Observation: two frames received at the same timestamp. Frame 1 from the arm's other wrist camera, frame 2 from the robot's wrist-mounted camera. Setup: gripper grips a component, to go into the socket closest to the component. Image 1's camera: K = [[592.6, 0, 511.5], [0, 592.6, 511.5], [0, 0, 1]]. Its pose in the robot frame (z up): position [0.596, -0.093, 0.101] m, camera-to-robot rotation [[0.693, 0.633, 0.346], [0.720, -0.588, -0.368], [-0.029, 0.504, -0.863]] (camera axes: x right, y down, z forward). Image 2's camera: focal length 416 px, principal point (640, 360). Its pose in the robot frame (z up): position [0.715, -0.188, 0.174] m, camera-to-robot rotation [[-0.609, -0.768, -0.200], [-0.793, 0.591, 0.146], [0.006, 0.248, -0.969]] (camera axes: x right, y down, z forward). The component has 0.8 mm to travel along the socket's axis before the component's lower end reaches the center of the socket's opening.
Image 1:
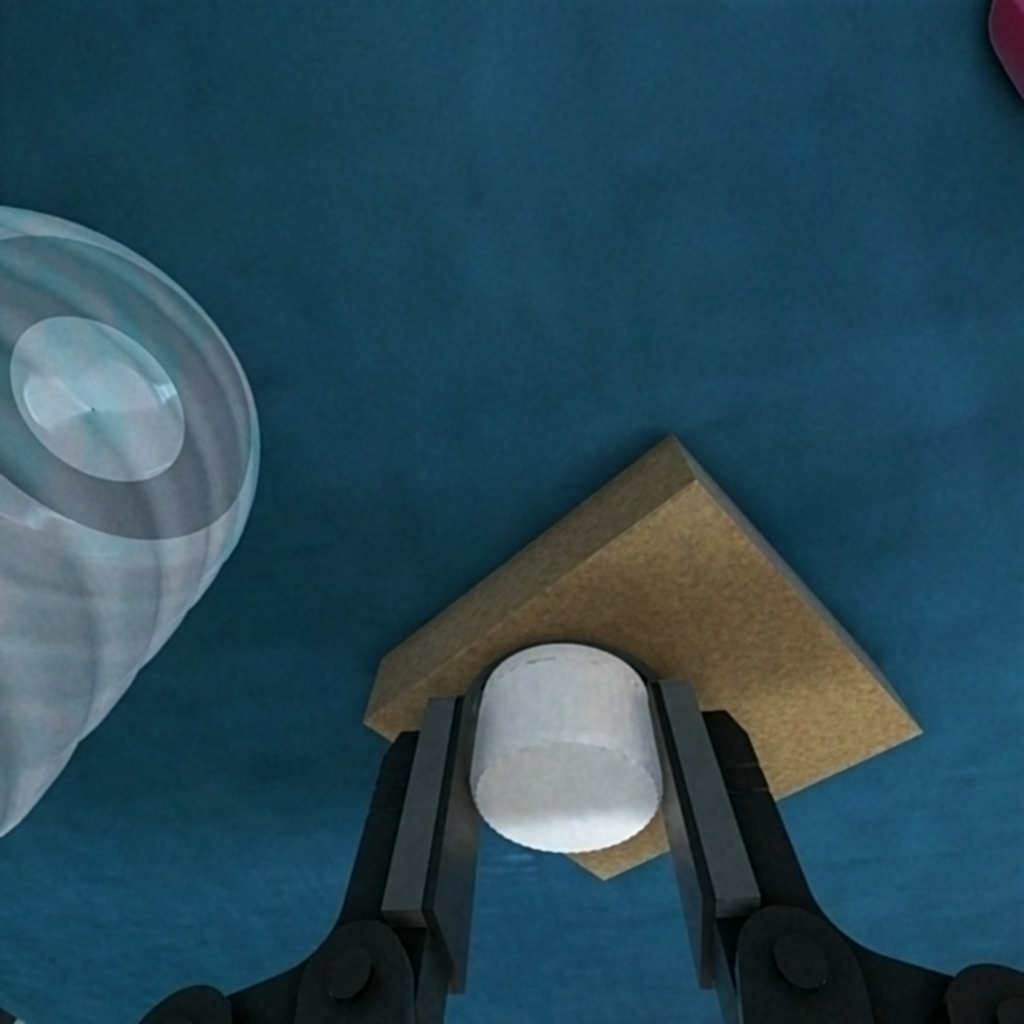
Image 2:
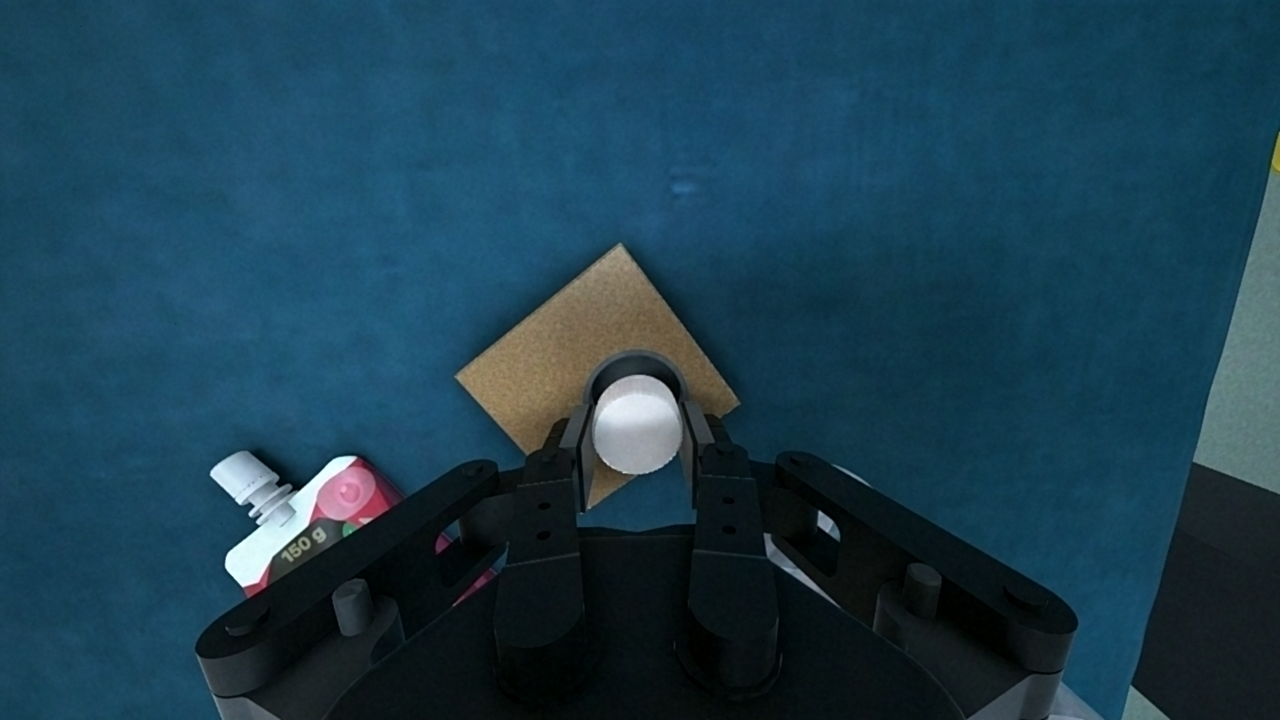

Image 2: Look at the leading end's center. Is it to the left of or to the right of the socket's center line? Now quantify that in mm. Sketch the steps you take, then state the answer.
Leading end at (636, 413), socket at (635, 400)
Gap along the axis ≈ 0.8 mm
Pushed straight in, it lands at (636, 412)
Its miss has a component of 0.7 px to the right
Scale that way ≈ 2.53 px/mm
Offset = 0.7 / 2.53 = 0.3 mm
Answer: Right, 0.3 mm
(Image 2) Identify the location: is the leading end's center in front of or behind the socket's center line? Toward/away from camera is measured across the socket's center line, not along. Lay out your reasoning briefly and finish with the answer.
Image 2: leading end at (636, 413), socket at (635, 400)
Image 1: leading end at (563, 704), socket at (565, 719)
Let g be the gap along the axis, d the offset away from image 2's camera, and s the offset to the right in image 2
s ≈ 0.3 mm
In image 2 it looks 5.0 mm out along the axis: 0.34 g + 0.94 d = 5.0
In image 1 it looks -2.7 mm out along the axis: 0.76 g - 0.65 d + 0.01 s = -2.7
Solving: g = 0.8 mm, d = 5.0 mm
Answer: Behind
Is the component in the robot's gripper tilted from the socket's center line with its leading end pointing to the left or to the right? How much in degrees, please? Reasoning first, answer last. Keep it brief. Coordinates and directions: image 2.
Leading end at (636, 413)
20 mm back along its center line: (637, 434)
If it were straight, that would be at (636, 434)
The difference has a component of 0.8 px to the right
At about 2.87 px/mm, that's 0.8 / 2.87 = 0.3 mm
Its rear end leans asin(0.3 / 20) = 1° that way, so its leading end points to the left
Answer: Left, 1°
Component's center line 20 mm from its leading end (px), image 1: (567, 800)
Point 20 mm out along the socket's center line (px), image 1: (571, 813)
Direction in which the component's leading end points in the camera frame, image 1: [0.04, -0.51, 0.86]
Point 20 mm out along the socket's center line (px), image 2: (635, 420)
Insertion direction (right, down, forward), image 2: [-0.01, -0.25, 0.97]
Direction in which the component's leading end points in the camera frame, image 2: [-0.02, -0.24, 0.97]
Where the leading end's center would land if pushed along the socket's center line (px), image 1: (563, 701)
